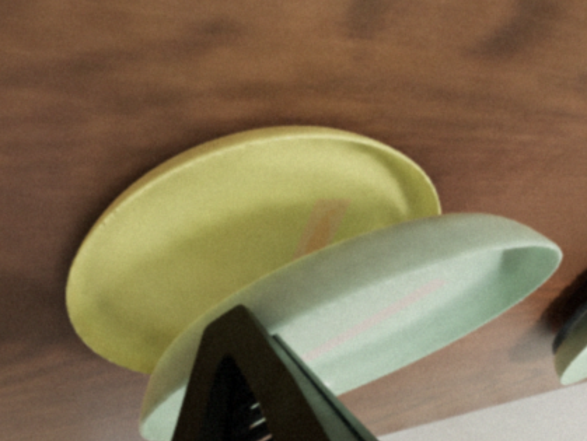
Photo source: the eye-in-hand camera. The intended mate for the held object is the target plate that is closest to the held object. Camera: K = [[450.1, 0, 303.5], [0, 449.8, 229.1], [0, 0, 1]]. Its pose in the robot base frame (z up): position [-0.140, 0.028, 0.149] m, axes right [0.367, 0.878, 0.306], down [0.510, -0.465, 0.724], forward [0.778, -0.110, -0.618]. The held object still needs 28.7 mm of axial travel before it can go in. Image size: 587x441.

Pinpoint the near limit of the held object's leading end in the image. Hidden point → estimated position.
(328, 241)
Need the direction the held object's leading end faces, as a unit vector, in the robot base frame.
[-0.20, 0.02, -0.98]
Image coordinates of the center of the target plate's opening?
(272, 287)
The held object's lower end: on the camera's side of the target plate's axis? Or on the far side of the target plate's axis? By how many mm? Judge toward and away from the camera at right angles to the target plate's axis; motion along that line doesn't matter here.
2.9 mm to the camera's side
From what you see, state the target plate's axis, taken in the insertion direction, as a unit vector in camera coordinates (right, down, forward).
[-0.31, -0.72, 0.62]
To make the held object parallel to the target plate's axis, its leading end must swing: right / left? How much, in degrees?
1° right
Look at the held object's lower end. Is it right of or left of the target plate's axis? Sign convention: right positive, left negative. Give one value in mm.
25.7
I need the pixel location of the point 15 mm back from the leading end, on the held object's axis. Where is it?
(351, 343)
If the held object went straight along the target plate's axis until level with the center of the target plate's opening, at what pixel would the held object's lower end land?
(318, 266)
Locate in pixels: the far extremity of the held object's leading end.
(343, 349)
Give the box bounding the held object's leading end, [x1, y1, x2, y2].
[161, 210, 501, 384]
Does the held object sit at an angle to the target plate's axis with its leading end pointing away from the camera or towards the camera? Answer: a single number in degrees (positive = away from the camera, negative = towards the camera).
-11
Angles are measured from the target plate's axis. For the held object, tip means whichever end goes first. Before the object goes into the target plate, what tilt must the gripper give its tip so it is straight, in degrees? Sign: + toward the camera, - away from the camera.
-11°
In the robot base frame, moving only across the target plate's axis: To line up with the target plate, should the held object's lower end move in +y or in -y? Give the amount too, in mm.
25.8 mm -y
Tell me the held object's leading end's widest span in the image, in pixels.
369
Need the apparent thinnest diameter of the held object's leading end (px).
105
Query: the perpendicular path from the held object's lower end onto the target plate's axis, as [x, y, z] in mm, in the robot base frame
[-2.5, -25.8, 0.0]
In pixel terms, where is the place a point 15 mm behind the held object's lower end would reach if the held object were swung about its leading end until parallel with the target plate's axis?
(350, 341)
